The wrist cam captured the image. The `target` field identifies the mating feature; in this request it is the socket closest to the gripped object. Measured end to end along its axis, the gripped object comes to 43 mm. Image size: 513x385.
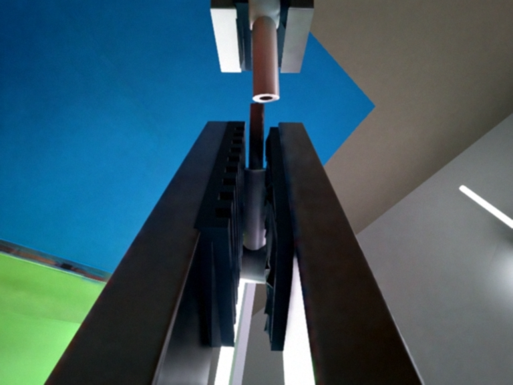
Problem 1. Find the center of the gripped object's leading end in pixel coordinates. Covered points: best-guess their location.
(257, 102)
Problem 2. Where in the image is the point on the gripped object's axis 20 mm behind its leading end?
(255, 190)
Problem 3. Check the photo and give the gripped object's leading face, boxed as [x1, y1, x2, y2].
[249, 101, 264, 103]
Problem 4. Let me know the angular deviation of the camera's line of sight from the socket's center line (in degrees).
70.8
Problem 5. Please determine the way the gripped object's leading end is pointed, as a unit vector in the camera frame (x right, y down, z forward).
[0.02, -0.98, -0.21]
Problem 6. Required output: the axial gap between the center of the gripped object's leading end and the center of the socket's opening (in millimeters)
3
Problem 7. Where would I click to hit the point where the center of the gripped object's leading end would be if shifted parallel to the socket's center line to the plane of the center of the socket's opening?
(257, 88)
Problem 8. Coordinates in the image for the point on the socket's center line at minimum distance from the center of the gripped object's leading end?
(265, 110)
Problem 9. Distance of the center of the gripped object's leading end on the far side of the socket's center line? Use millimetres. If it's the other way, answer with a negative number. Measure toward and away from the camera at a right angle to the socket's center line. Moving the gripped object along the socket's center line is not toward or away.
-6
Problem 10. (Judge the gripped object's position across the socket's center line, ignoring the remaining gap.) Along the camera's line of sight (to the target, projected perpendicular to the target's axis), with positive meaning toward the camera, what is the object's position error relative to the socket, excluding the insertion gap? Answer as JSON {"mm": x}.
{"mm": 6}
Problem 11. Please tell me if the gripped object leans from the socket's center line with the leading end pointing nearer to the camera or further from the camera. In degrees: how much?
13.4° nearer
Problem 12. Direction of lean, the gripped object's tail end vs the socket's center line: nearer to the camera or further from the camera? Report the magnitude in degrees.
13.4° further
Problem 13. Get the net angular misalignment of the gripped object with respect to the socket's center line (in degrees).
13.4
